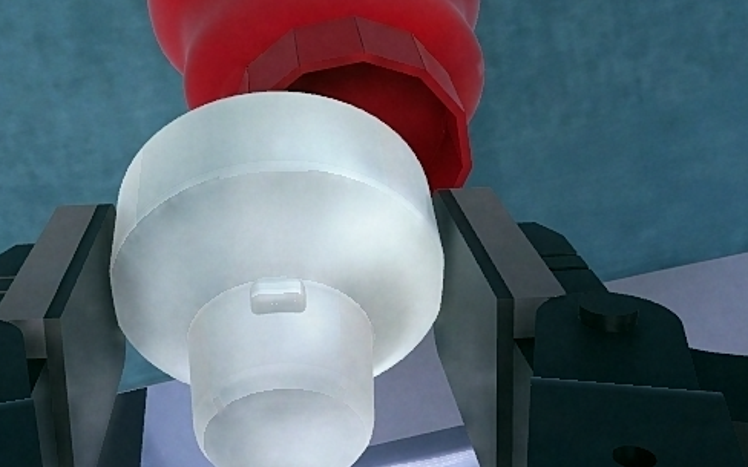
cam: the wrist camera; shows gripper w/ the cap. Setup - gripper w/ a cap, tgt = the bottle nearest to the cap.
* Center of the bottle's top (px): (352,163)
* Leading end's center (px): (273,214)
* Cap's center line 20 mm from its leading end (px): (279,329)
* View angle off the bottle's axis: 31°
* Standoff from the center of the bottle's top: 15 mm
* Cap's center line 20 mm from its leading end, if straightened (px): (281,308)
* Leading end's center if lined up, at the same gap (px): (365,220)
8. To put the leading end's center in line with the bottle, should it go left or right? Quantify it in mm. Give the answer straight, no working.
Right, 12 mm
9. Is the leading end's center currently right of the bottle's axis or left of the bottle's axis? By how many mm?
Left, 12 mm
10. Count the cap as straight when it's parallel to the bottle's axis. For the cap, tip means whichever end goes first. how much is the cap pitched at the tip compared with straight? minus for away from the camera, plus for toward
+9°
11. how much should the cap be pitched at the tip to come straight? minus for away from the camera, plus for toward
-9°
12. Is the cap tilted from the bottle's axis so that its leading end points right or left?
Right
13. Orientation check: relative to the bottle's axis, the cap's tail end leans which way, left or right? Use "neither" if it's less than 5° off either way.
neither
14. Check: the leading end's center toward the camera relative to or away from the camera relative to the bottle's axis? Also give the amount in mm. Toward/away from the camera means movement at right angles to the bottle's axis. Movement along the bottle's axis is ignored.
Toward, 3 mm
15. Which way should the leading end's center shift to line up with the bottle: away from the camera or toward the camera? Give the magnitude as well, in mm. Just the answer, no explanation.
Away, 3 mm
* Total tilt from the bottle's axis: 10°
